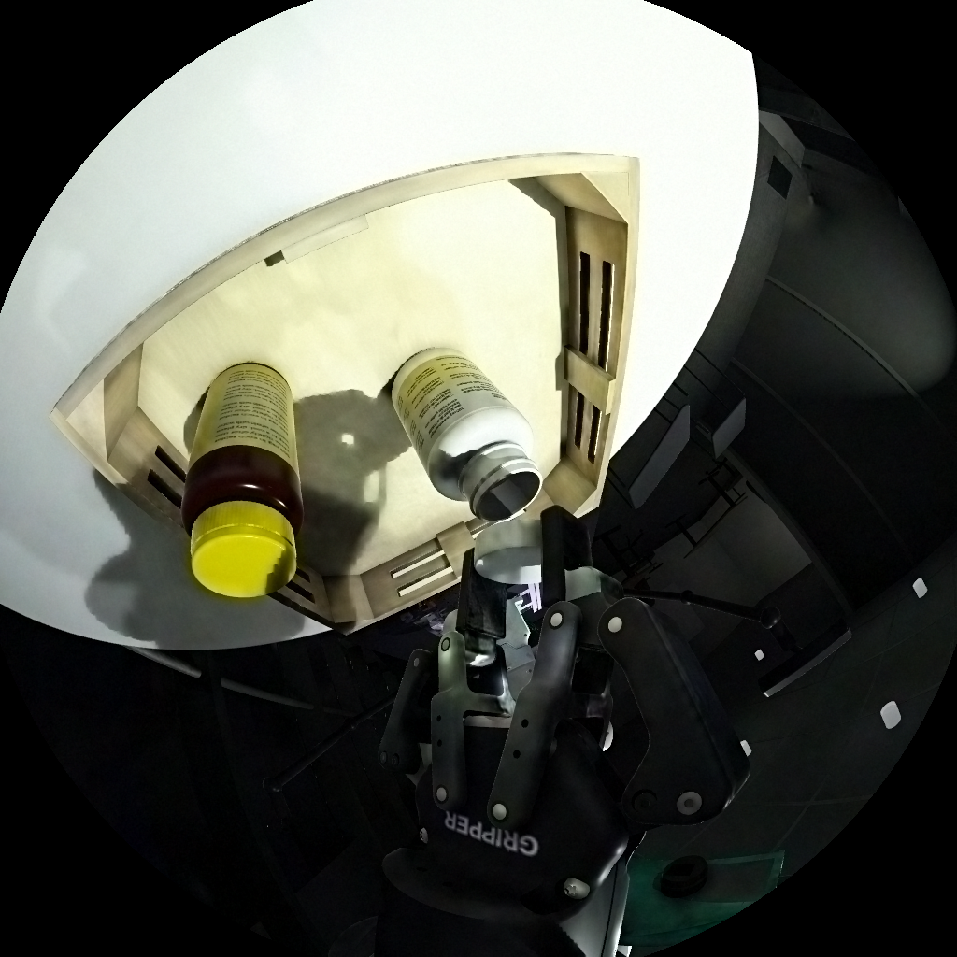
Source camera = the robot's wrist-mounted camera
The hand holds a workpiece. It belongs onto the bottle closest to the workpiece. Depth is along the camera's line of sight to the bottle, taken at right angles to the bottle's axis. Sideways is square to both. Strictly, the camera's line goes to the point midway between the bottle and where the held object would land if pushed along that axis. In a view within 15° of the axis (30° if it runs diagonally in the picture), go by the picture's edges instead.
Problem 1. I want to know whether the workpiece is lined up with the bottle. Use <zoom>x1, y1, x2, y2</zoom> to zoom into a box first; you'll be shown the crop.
<zoom>400, 420, 620, 640</zoom>
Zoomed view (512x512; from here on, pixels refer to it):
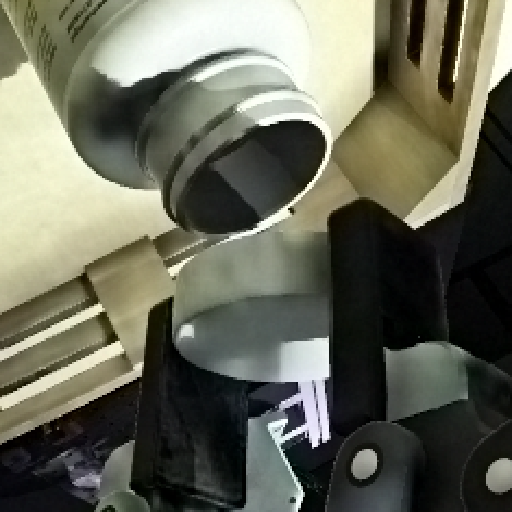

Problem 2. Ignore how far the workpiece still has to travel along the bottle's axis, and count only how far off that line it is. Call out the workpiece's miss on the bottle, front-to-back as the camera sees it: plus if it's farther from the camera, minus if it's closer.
-3 mm

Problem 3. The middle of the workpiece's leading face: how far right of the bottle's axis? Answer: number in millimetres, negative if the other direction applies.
-6
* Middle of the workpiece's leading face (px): (288, 287)
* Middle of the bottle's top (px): (257, 180)
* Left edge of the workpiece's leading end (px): (183, 304)
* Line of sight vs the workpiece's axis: 64 degrees
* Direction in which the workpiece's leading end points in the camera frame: [0.03, -0.80, 0.60]
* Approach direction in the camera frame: [-0.43, -0.68, 0.59]
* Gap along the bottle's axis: 24 mm
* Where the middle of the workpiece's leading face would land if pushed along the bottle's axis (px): (226, 191)
